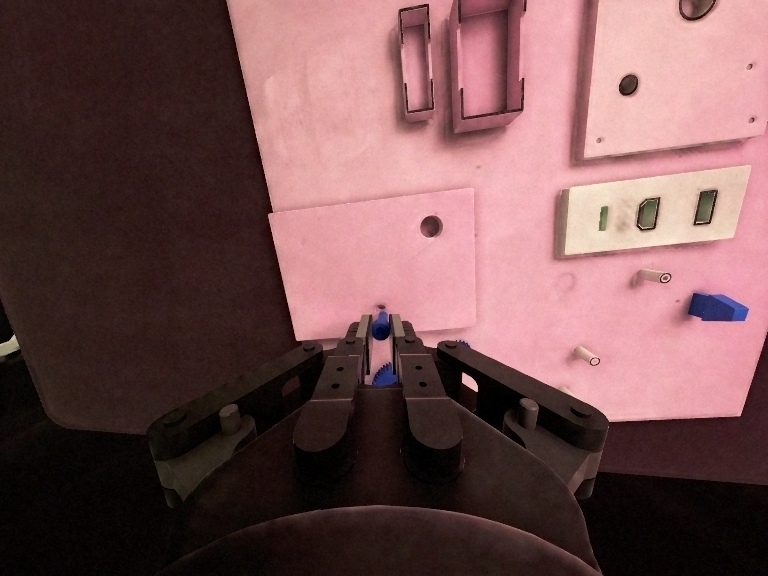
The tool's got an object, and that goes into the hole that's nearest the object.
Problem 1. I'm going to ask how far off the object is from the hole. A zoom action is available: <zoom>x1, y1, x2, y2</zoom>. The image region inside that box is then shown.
<zoom>330, 260, 430, 360</zoom>
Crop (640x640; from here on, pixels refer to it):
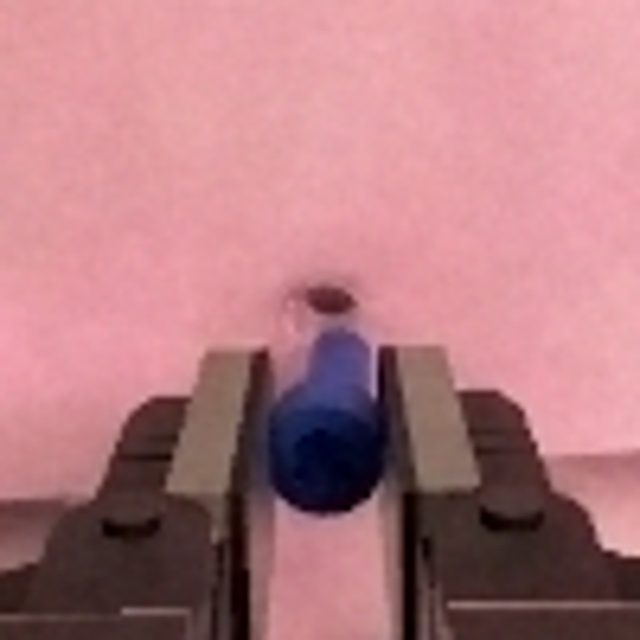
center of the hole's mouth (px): (325, 318)
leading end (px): (340, 358)
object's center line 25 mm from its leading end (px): (324, 454)
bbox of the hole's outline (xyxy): [292, 286, 358, 349]
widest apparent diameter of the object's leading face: 67 px
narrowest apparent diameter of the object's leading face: 61 px
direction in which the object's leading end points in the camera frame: [0.06, -0.27, 0.96]
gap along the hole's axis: 1.2 cm
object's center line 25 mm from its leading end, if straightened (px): (325, 450)
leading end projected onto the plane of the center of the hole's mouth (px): (346, 322)
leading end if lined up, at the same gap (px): (317, 353)

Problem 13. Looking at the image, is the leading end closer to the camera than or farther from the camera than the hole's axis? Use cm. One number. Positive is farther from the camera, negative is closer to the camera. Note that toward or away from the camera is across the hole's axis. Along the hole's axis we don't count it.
0.0

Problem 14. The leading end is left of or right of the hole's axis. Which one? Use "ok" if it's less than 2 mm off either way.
right

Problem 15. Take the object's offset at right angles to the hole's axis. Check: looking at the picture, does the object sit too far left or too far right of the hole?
Too far right
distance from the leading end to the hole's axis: 0.3 cm
